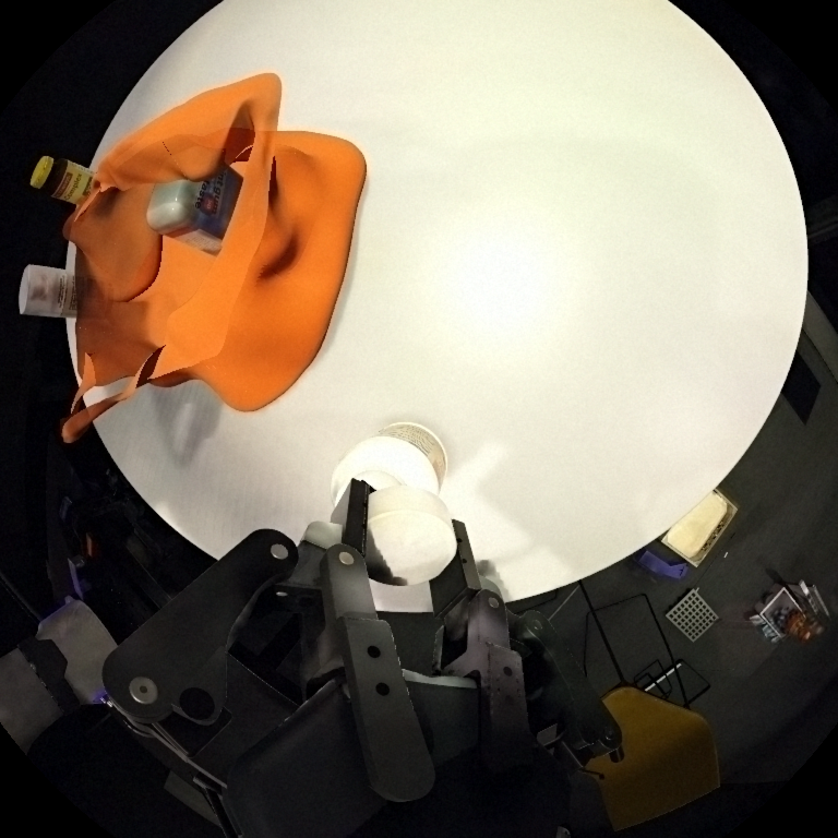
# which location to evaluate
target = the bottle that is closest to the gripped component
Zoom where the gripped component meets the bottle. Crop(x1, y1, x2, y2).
crop(250, 410, 530, 690)
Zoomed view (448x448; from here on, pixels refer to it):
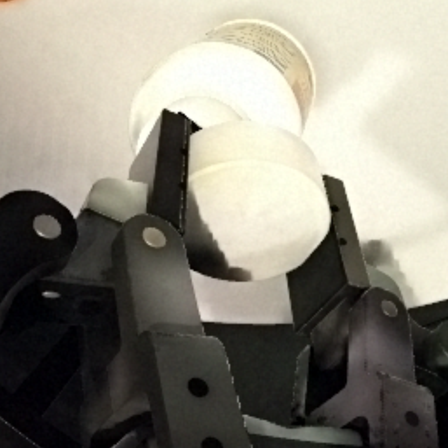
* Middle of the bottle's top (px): [189, 161]
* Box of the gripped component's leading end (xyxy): [162, 120, 320, 239]
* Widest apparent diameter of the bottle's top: 113 px
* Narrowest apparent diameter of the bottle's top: 99 px
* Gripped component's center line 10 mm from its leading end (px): [244, 212]
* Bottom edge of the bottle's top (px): [191, 212]
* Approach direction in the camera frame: [0.15, -0.12, 0.98]
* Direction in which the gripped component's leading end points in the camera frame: [-0.09, -0.40, 0.91]
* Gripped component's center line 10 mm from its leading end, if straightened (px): [233, 202]
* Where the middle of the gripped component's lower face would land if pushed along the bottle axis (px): [251, 166]
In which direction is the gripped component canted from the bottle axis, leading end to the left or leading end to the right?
Left
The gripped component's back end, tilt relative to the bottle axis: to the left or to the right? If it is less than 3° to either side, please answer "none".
Right
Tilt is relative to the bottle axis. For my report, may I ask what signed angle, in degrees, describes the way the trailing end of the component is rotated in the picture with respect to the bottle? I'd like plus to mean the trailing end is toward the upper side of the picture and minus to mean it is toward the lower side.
-17°
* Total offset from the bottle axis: 17 mm
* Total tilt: 22°
